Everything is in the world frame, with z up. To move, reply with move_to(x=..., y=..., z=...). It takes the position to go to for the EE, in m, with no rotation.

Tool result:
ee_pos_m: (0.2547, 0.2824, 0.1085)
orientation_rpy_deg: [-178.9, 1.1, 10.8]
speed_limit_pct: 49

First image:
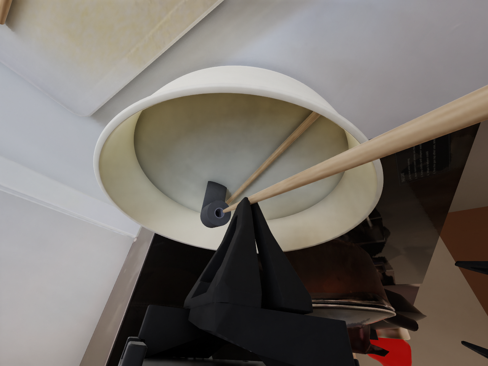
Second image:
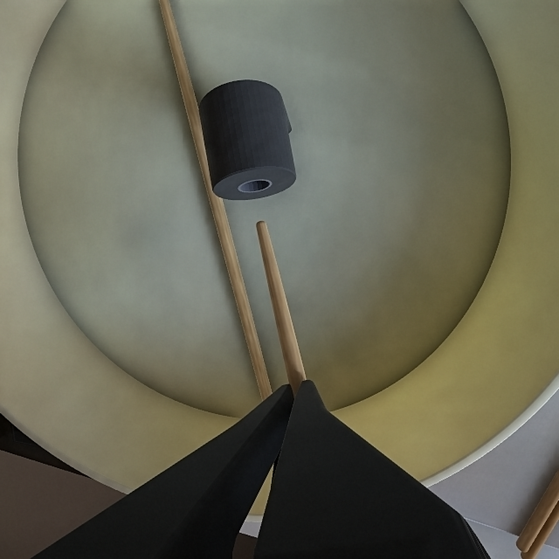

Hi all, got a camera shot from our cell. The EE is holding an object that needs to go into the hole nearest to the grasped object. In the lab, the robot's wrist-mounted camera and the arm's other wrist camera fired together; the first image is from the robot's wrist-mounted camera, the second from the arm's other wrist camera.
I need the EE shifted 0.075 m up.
move_to(x=0.2547, y=0.2824, z=0.1835)
